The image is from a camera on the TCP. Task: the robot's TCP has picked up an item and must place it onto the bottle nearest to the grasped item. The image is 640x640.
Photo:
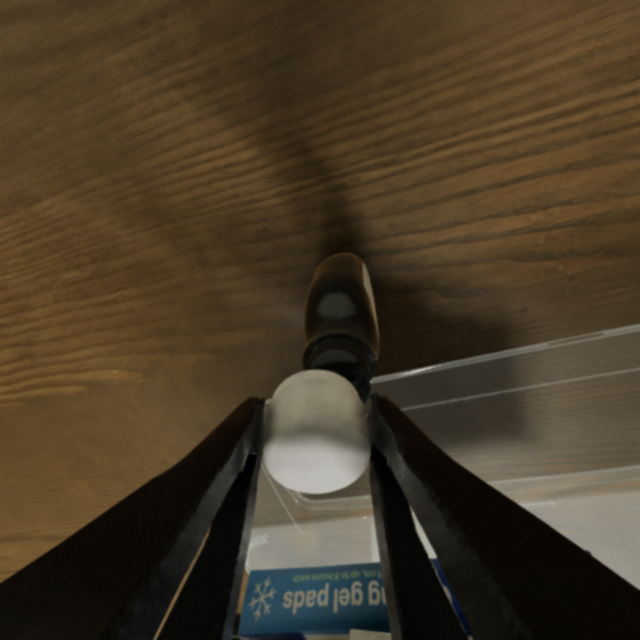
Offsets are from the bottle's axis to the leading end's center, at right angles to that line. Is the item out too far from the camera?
Yes
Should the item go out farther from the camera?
No
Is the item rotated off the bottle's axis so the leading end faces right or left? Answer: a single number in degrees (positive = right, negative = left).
-8
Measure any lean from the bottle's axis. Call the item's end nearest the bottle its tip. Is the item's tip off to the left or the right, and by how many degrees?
The left, 8°
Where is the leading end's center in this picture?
(315, 405)
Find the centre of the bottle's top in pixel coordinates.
(336, 388)
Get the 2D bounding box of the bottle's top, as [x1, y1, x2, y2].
[302, 359, 370, 414]
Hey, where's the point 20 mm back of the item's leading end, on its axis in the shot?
(317, 456)
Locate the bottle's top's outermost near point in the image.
(340, 359)
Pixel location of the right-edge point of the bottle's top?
(370, 393)
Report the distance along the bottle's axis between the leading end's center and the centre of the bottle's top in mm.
10.1 mm
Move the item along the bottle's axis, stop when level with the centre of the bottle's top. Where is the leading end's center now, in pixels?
(319, 386)
